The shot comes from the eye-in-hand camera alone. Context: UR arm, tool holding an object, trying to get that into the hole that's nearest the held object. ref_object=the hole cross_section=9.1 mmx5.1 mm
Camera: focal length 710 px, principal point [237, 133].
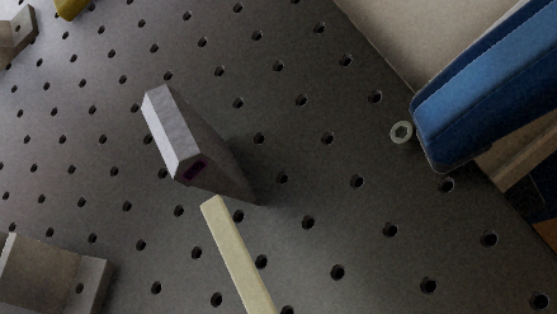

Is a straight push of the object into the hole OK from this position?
No. Twist the object 15° counterclockwise, as seen from its back end. Shift the object 5.2 mm farther from the camera. Then guide it straight in.
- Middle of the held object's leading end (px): [210, 201]
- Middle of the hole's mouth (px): [194, 170]
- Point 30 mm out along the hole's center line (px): [222, 228]
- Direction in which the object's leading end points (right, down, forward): [-0.35, -0.63, 0.69]
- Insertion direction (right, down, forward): [-0.37, -0.64, 0.68]
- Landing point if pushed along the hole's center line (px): [190, 161]
